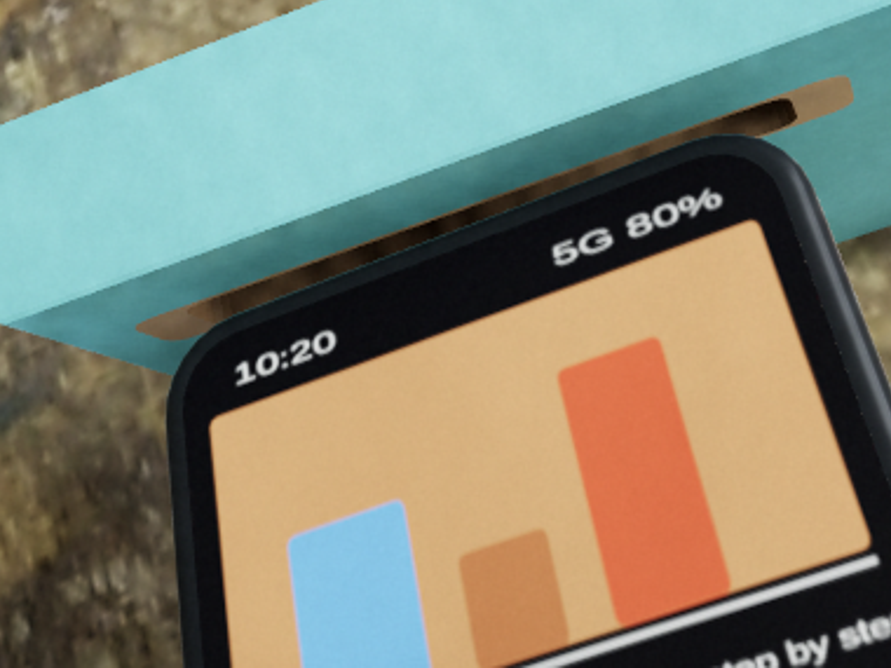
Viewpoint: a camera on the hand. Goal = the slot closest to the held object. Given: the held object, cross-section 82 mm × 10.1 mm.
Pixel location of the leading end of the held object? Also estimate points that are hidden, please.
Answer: (468, 240)
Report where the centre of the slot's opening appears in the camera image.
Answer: (485, 217)
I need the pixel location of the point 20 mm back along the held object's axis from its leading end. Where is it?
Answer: (501, 390)
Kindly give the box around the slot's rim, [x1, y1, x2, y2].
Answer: [187, 101, 793, 322]
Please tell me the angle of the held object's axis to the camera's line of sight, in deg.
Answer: 60
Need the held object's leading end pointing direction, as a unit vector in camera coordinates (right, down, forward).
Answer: [-0.21, -0.80, 0.57]
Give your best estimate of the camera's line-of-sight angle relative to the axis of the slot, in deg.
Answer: 71
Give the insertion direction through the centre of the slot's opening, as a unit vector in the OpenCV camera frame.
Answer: [-0.25, -0.89, 0.39]
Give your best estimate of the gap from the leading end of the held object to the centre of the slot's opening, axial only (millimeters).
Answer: 5.1
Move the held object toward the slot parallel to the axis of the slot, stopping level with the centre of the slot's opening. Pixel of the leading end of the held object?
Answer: (458, 202)
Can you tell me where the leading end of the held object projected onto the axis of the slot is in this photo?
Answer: (495, 254)
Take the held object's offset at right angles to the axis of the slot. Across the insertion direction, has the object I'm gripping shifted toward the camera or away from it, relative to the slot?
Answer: It has shifted toward the camera.
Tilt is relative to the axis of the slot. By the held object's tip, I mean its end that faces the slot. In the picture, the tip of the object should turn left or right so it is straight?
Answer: left
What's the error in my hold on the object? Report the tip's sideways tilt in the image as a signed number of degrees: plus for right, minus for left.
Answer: 2°
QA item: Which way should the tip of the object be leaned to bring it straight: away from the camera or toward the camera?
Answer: The tip should be leaned 11° toward the camera.
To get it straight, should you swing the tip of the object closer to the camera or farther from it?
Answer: closer
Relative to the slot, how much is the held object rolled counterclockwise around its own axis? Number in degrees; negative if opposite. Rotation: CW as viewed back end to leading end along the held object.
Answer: 1
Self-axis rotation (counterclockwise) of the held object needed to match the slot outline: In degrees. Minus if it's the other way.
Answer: -1
